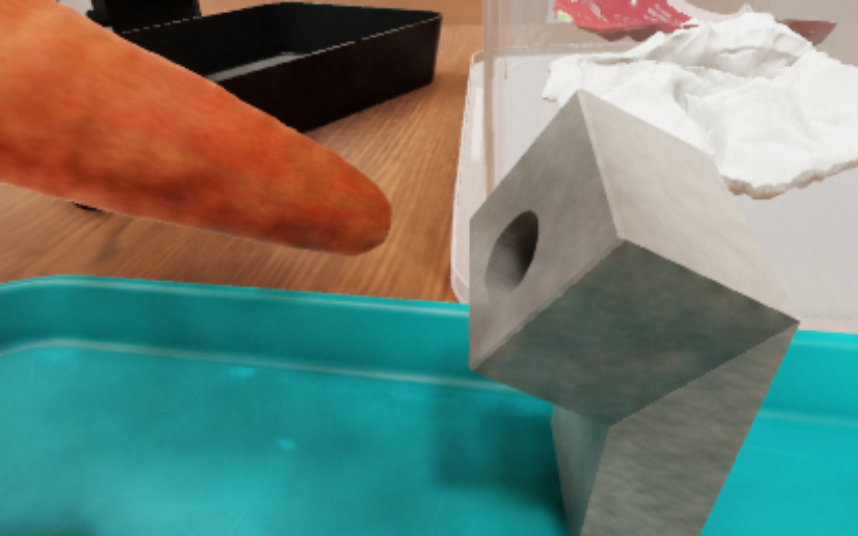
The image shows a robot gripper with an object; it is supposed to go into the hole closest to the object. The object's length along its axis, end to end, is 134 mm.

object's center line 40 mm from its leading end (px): (75, 94)
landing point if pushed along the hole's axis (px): (516, 287)
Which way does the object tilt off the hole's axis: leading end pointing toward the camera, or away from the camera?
away
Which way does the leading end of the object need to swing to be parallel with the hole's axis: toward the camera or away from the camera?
toward
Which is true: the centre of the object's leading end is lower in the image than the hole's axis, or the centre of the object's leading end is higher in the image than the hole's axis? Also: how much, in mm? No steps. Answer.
lower, 4 mm
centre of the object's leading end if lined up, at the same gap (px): (393, 202)
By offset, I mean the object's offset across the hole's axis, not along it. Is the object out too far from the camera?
No
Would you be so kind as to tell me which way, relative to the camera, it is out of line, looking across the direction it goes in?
Toward the camera
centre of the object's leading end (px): (389, 232)
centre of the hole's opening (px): (511, 254)
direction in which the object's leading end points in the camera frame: [0.90, 0.37, 0.23]
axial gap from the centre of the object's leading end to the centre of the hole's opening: 19 mm
